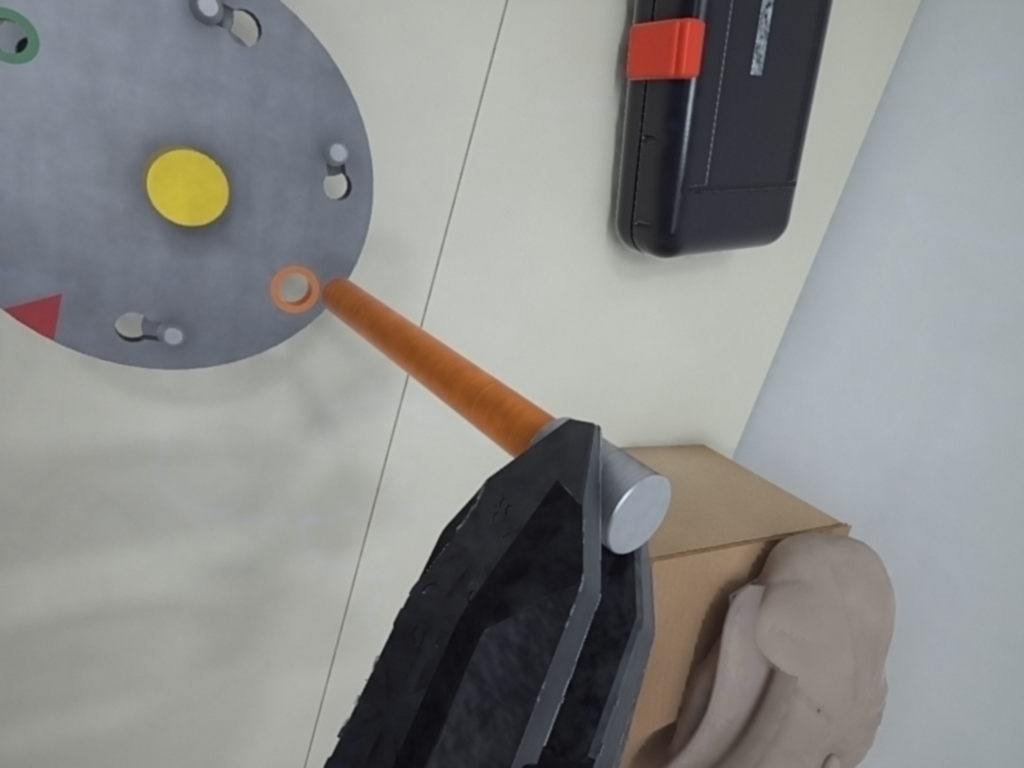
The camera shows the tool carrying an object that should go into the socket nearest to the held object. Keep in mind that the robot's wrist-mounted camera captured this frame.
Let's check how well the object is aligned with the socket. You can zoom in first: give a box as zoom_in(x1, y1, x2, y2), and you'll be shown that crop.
zoom_in(240, 210, 410, 380)
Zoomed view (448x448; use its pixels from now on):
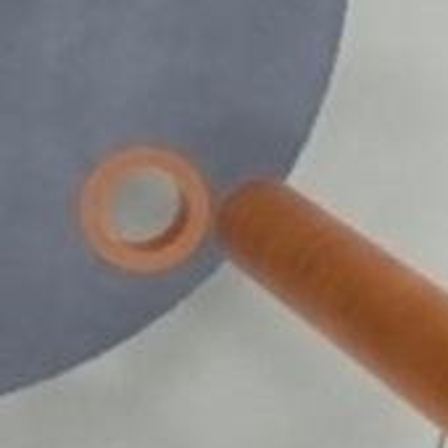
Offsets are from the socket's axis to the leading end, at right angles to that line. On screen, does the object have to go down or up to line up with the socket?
Down
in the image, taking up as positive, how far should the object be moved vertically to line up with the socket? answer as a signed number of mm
-8.8 mm
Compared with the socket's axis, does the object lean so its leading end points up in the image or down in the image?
up
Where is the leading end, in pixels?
(249, 216)
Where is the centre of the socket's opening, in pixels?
(145, 210)
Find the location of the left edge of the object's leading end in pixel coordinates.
(211, 223)
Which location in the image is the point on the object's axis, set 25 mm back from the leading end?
(337, 280)
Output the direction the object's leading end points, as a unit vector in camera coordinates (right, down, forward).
[-0.60, -0.39, 0.70]
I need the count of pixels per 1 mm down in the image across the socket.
6.8
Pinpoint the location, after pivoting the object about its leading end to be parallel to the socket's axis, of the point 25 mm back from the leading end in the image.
(316, 270)
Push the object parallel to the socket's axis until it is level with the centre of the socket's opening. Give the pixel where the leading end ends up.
(162, 147)
